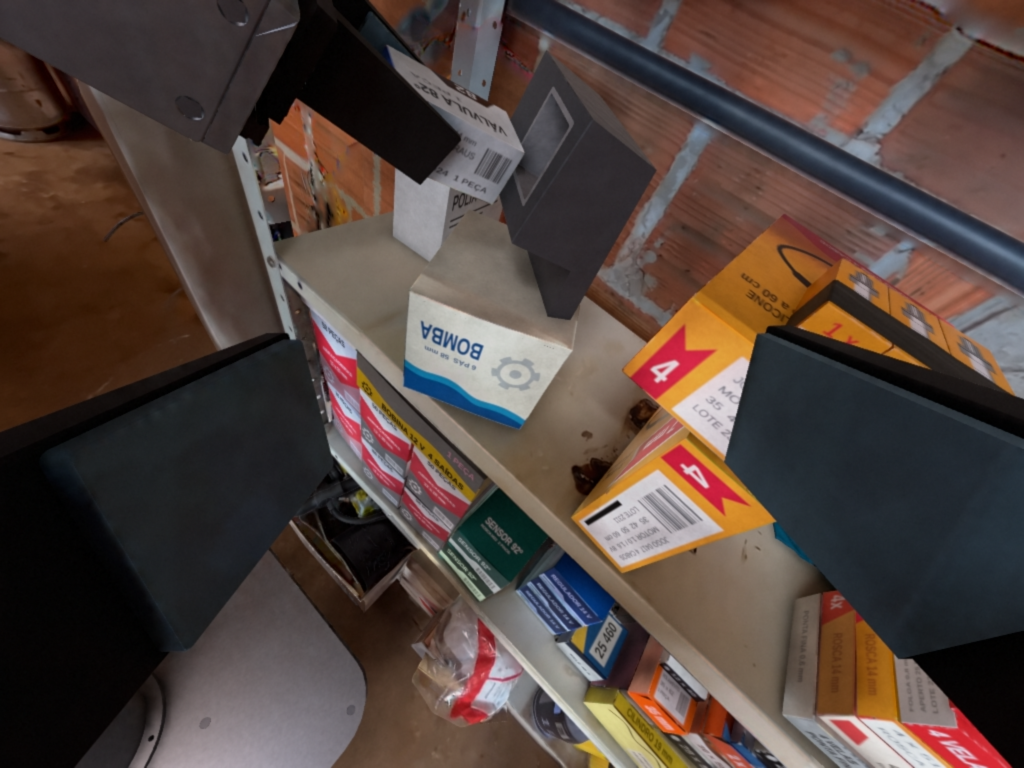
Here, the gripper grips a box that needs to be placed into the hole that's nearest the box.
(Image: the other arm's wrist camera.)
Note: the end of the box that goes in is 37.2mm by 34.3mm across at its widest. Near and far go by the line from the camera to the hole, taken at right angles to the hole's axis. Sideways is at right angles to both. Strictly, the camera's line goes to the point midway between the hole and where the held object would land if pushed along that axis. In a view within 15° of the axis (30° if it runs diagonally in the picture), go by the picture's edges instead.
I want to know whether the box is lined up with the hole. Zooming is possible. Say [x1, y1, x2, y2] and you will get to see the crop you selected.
[380, 60, 620, 300]
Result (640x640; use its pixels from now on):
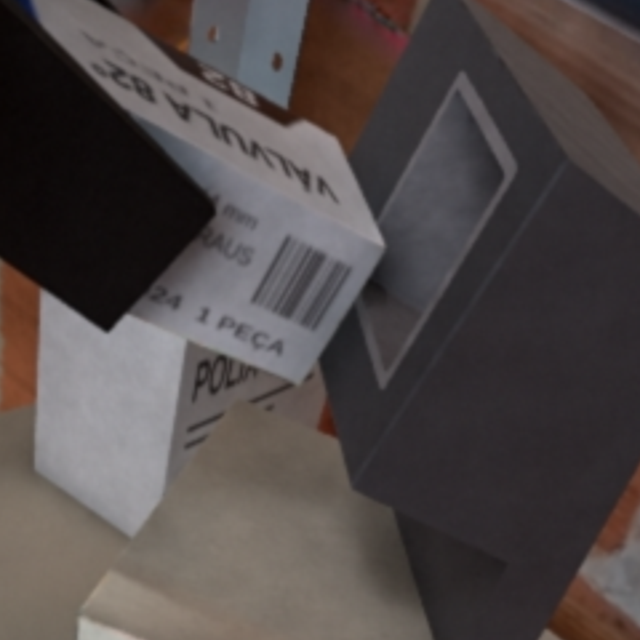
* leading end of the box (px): (318, 266)
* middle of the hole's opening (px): (421, 231)
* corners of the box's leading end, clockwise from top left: (337, 137), (391, 252), (300, 388), (256, 277)
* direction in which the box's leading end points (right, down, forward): [0.76, 0.00, 0.64]
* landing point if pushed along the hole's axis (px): (348, 284)
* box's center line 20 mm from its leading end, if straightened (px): (236, 217)

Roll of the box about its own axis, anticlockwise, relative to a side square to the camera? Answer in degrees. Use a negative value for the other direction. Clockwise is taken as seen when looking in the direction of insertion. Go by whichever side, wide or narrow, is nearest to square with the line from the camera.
-24

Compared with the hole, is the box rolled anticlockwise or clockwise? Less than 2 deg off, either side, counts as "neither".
clockwise

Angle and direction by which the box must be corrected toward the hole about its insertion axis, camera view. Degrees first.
5° counterclockwise

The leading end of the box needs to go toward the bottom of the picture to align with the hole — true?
no

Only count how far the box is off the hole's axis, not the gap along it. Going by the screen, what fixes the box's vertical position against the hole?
Bring it higher

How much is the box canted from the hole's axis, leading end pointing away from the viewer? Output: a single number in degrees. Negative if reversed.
13

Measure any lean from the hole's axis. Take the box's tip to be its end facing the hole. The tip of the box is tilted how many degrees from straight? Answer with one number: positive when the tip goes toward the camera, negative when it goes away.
-13°

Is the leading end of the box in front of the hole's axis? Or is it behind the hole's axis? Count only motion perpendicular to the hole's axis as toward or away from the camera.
behind

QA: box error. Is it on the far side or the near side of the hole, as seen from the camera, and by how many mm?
Far side, 24.6 mm

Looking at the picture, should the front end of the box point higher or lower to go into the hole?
lower

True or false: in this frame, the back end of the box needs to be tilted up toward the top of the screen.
True
